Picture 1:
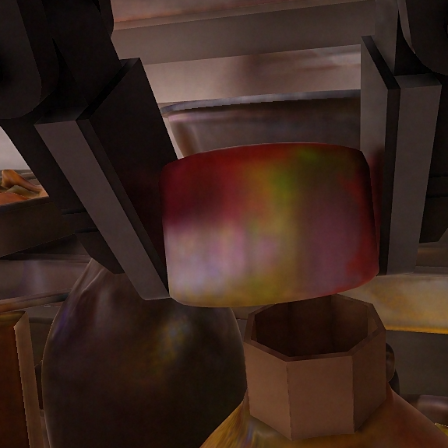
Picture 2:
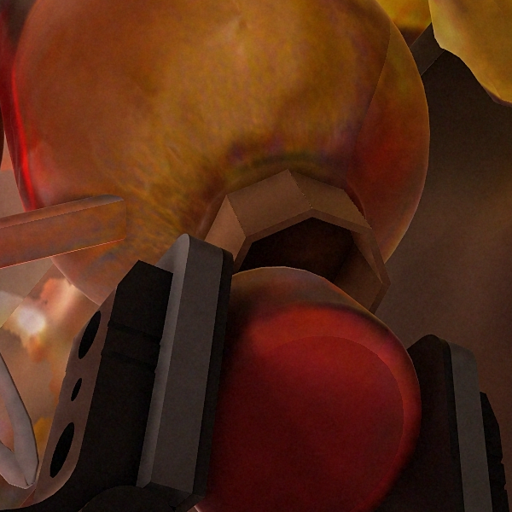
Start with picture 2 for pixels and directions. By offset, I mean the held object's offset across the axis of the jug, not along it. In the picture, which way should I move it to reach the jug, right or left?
right
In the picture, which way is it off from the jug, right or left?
left
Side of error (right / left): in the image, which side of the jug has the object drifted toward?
Left
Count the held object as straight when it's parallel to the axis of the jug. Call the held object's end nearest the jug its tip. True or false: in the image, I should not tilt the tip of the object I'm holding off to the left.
True
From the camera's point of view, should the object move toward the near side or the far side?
Toward the near side.
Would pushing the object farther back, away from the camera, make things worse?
Yes
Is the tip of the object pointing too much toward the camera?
No
